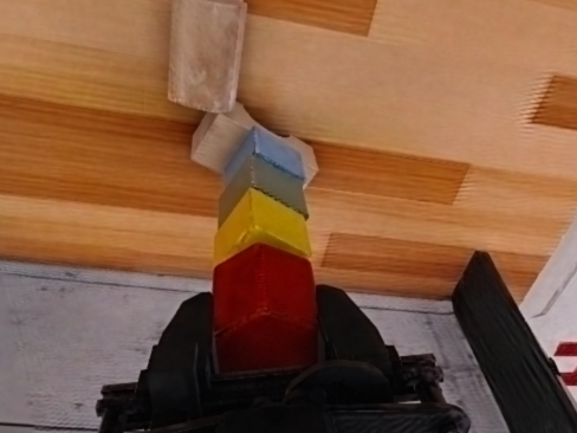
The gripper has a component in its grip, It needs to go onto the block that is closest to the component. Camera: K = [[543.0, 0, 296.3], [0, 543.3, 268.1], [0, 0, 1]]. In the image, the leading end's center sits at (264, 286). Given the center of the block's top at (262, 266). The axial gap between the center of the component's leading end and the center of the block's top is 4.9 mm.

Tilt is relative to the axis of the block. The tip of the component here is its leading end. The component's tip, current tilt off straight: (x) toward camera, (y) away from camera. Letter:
y

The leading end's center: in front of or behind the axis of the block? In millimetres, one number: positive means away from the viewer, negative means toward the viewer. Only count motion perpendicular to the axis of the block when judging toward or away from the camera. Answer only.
6

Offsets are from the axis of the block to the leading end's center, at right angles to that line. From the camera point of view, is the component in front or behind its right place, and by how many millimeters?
Behind, 6 mm
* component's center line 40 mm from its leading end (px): (269, 357)
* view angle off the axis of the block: 38°
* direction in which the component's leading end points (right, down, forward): [-0.09, -0.57, 0.82]
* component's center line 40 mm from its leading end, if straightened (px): (270, 363)
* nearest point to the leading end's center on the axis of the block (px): (263, 274)
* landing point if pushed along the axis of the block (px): (263, 278)
